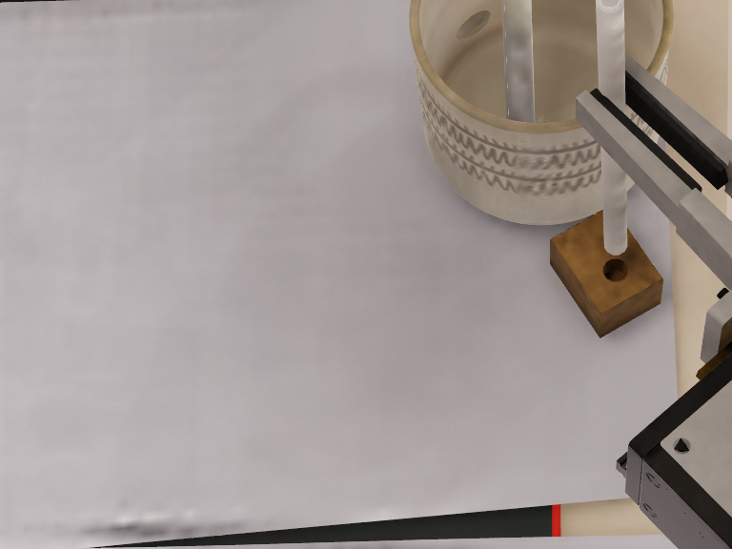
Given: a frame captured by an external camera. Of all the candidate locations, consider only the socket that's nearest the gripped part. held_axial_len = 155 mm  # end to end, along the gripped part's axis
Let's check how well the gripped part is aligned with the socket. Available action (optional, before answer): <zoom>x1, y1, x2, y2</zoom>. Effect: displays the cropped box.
<zoom>550, 200, 650, 300</zoom>
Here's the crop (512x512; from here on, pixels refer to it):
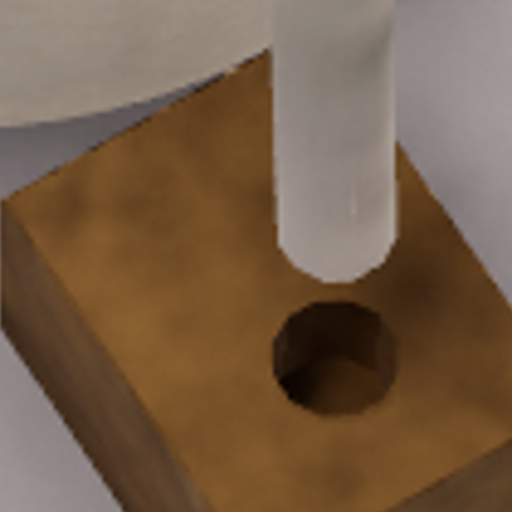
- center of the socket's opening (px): [335, 358]
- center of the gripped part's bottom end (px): [336, 236]
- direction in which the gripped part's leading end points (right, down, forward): [0.11, 0.43, 0.90]
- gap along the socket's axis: 14.2 mm
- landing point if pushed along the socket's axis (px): [331, 321]
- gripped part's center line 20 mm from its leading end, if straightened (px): [344, 113]
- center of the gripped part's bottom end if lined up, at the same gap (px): [340, 274]
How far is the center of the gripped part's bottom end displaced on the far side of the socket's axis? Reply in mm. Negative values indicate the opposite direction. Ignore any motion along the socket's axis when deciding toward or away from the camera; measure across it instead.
2.7
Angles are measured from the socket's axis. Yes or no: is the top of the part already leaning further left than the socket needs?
yes
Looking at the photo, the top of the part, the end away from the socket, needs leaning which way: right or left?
right
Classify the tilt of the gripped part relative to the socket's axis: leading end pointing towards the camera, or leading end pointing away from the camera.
towards
